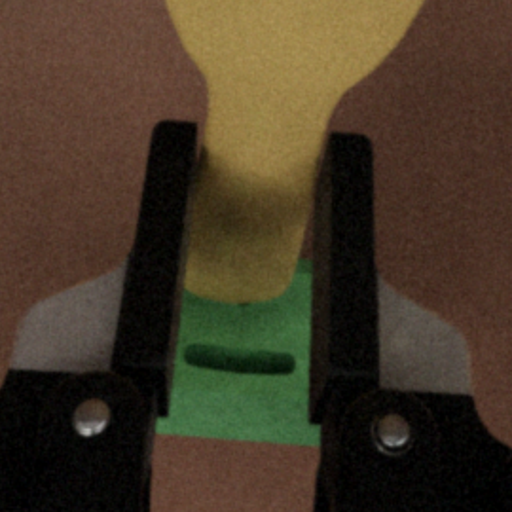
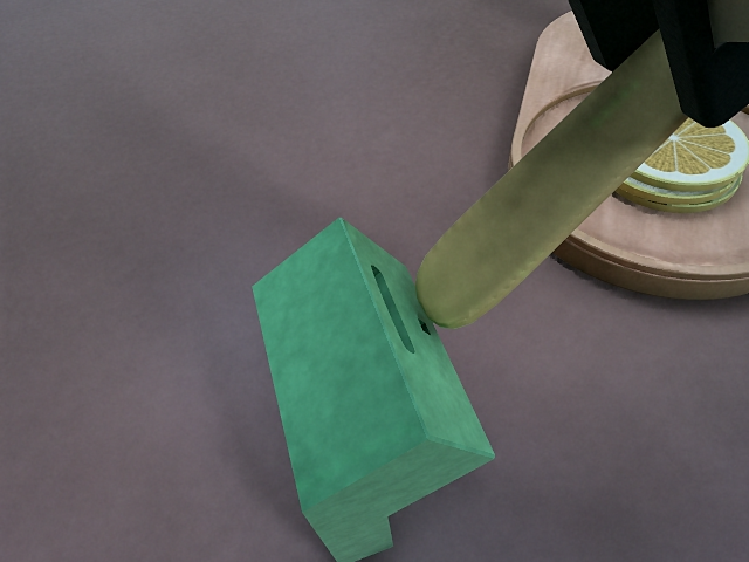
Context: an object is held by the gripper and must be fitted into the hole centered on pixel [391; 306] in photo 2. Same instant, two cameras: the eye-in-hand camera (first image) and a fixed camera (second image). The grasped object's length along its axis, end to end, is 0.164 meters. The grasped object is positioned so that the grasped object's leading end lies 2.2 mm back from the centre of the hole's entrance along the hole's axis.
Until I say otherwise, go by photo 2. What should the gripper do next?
Tilt the object's tail end 9° toward the bottom of the picture and 7° further from the camera, pivoting on its leading end. Move the object 5.1 mm toward the top of the picture and 13.7 mm nearer to the camera. Then push it straight in.
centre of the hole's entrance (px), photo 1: (240, 360)
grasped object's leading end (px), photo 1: (231, 296)
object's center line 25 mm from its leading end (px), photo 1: (238, 265)
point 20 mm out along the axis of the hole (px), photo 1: (254, 324)
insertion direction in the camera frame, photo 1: [-0.22, 0.61, 0.76]
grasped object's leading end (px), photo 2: (423, 309)
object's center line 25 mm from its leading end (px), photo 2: (495, 240)
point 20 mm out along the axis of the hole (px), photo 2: (463, 256)
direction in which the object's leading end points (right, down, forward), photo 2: [-0.63, 0.67, 0.39]
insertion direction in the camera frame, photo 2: [-0.77, 0.56, 0.30]
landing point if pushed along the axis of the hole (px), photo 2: (416, 314)
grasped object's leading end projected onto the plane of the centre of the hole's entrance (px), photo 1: (230, 300)

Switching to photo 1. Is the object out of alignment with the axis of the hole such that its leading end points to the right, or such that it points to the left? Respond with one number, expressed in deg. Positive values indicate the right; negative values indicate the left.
1

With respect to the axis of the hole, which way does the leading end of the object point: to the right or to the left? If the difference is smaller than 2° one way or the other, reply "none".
none

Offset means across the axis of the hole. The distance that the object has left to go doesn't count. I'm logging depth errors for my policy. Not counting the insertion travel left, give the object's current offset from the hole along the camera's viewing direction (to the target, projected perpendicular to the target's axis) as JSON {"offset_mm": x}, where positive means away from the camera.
{"offset_mm": 13.0}

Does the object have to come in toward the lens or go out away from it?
in
